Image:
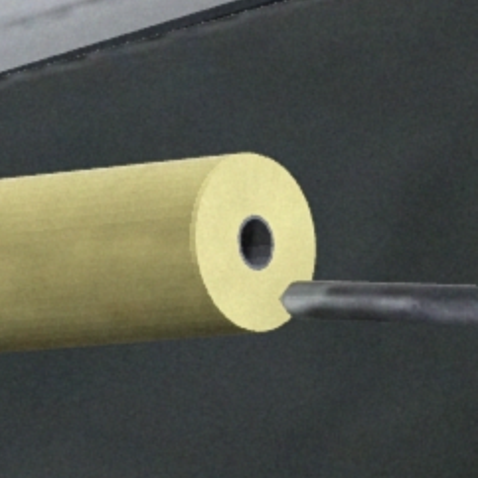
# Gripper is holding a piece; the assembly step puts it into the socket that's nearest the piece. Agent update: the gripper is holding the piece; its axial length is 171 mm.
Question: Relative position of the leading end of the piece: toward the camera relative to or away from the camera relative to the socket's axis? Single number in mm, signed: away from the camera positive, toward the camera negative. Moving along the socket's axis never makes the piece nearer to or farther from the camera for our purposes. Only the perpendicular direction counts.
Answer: -3
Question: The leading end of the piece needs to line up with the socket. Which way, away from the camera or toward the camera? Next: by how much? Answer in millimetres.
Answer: Away, 3 mm
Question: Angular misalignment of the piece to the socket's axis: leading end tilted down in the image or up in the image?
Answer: Up
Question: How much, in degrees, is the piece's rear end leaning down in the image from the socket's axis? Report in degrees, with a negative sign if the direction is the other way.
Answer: 4
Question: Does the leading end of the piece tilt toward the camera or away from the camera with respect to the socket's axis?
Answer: Away
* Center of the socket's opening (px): [256, 242]
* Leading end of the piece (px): [278, 299]
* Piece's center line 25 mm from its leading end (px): [449, 302]
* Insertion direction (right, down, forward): [-0.67, 0.05, 0.74]
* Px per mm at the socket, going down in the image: 10.1
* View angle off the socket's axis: 48 degrees
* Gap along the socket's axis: 5 mm
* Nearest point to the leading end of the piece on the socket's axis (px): [294, 239]
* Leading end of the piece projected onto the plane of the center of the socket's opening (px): [240, 302]
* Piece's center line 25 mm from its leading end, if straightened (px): [475, 283]
